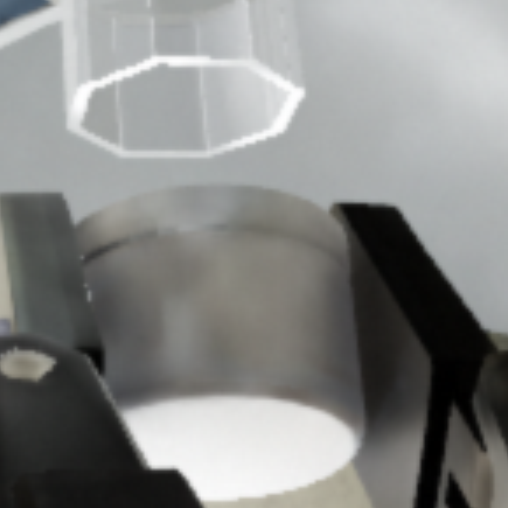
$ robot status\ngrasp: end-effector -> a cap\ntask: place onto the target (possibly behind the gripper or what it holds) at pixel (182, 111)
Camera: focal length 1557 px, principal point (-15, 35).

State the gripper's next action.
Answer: Tilt the cap's rear end 8° away from the camera, pivoting on its leading end. Move the cap 4.1 mm toward the camera. Then push it straight on.
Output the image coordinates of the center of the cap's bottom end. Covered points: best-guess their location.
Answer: (198, 257)
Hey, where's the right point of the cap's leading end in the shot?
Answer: (348, 247)
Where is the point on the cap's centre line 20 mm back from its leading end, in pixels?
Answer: (213, 435)
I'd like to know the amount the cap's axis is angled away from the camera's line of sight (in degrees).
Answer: 62°
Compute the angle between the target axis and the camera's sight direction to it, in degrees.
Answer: 65°
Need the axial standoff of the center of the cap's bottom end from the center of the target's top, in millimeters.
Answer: 15.5 mm
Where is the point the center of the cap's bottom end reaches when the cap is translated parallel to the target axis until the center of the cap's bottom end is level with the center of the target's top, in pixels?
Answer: (187, 126)
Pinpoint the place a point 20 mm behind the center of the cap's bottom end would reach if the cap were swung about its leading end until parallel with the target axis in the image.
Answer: (214, 444)
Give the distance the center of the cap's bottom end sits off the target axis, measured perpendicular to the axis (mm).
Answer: 4.1 mm
